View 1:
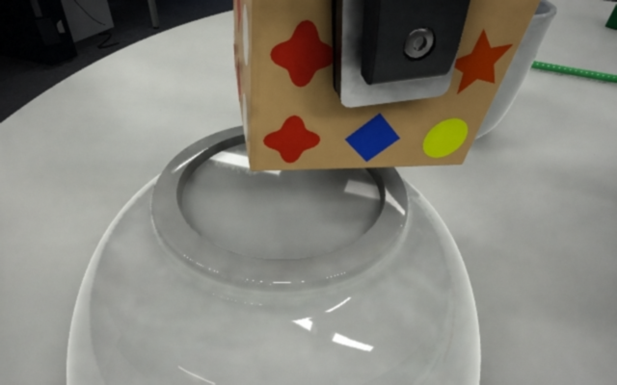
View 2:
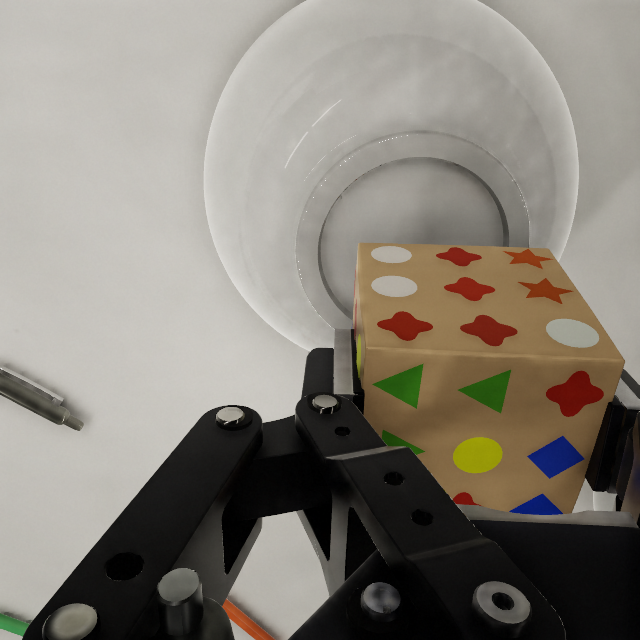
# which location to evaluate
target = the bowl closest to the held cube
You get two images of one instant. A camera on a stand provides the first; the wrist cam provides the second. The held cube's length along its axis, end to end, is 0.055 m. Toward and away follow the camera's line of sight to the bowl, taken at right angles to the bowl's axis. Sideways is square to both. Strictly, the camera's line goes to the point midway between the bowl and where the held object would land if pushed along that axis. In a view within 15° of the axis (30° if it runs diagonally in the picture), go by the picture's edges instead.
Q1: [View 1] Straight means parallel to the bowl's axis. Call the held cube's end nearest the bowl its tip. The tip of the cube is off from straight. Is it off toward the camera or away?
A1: away
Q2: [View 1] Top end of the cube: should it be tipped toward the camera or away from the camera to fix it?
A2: away
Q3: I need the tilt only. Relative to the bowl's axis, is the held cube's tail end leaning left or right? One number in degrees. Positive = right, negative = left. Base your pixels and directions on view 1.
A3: 5
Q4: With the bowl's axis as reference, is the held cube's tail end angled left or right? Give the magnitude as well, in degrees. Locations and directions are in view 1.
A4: right, 5°
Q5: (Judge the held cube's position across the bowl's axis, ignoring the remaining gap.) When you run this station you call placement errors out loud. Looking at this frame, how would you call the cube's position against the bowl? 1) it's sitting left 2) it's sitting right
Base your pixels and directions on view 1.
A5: 2
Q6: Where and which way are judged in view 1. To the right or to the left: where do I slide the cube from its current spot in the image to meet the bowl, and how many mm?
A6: To the left, 14.0 mm
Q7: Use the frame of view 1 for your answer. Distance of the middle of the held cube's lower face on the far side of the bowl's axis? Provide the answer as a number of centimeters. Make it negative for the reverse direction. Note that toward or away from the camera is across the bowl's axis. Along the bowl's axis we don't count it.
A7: 1.08
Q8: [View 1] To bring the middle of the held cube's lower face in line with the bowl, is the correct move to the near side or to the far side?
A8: near side
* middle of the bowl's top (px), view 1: (282, 189)
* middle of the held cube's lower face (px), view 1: (334, 113)
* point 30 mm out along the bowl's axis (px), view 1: (283, 95)
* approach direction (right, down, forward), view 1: [-0.05, 0.78, 0.63]
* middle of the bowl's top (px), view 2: (411, 250)
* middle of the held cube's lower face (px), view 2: (441, 325)
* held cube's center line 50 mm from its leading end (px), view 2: (471, 439)
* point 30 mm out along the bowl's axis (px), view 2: (428, 289)
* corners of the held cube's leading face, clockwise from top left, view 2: (356, 240), (550, 246), (514, 398), (348, 392)
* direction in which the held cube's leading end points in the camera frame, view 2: [0.03, -0.52, 0.85]
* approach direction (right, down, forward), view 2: [-0.02, -0.46, 0.89]
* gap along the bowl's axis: 2.03 cm
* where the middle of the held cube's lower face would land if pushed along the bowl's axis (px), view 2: (429, 296)
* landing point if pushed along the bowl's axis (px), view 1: (329, 170)
